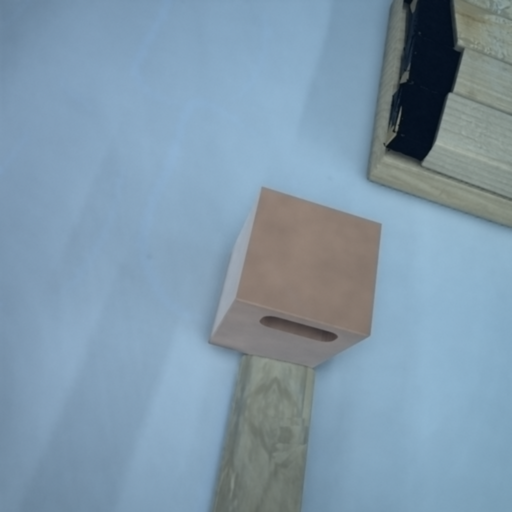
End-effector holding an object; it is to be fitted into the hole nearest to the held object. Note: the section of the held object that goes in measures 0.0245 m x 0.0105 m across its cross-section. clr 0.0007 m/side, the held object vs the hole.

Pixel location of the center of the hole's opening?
[298, 329]

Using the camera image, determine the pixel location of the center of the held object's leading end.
[278, 363]

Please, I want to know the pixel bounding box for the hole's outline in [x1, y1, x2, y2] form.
[259, 316, 337, 341]

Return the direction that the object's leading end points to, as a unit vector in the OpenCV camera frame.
[0.17, -0.85, 0.50]

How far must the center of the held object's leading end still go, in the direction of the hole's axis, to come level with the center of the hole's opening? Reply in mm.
11.6 mm

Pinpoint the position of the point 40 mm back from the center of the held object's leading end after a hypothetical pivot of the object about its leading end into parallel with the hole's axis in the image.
[253, 498]

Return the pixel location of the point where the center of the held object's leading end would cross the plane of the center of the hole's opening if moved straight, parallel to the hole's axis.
[284, 329]

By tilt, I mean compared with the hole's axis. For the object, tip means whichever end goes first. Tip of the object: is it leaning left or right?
Left.

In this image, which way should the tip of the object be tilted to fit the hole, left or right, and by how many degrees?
Right, 2 degrees

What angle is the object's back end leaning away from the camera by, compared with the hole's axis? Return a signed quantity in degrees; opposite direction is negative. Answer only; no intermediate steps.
-4

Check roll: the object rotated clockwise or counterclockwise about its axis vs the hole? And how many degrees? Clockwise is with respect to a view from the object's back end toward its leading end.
counterclockwise, 6°

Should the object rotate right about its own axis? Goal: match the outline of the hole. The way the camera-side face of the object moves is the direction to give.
yes

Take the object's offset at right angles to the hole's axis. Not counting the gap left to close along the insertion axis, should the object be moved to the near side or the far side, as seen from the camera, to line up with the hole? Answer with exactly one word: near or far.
near

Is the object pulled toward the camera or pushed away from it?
pushed

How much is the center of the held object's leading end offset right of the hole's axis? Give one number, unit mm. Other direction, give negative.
-4.6

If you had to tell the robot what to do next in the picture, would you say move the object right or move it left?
I'd say move it right.

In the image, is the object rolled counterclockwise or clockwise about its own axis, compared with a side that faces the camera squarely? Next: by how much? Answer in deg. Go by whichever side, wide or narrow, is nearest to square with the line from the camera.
clockwise, 8°
